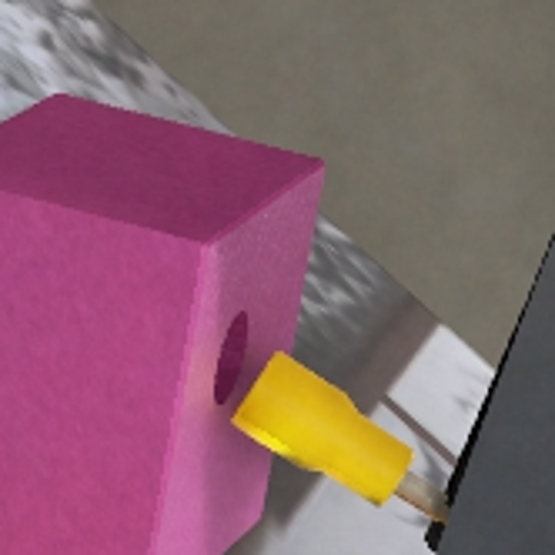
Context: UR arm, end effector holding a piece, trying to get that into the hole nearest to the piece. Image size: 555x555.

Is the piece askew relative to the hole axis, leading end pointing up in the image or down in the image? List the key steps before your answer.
Leading end at [253, 385]
20 mm back along its center line: [437, 505]
If it were straight, that would be at [461, 441]
The difference has a component of 68.8 px down in the image
At about 11.07 px/mm, that's 68.8 / 11.07 = 6.2 mm
Its back end leans asin(6.2 / 20) = 18° that way, so its leading end points up in the image
So: Up
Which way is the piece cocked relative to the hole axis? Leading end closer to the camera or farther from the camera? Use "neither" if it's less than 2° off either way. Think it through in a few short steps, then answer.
If it were straight, the piece would be seen about 76° from end-on
It's seen about 90° from end-on
Its back end leans 90 - 76 = 14° farther from the camera, so its leading end points closer to the camera
So: Closer
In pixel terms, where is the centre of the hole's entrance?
[231, 358]
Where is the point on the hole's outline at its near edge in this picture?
[219, 355]
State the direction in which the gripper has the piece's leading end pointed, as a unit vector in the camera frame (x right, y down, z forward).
[-0.84, -0.54, 0.05]
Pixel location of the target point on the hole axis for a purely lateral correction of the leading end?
[258, 365]
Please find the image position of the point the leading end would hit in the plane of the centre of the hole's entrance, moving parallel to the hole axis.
[226, 378]
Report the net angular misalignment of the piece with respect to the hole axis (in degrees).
23
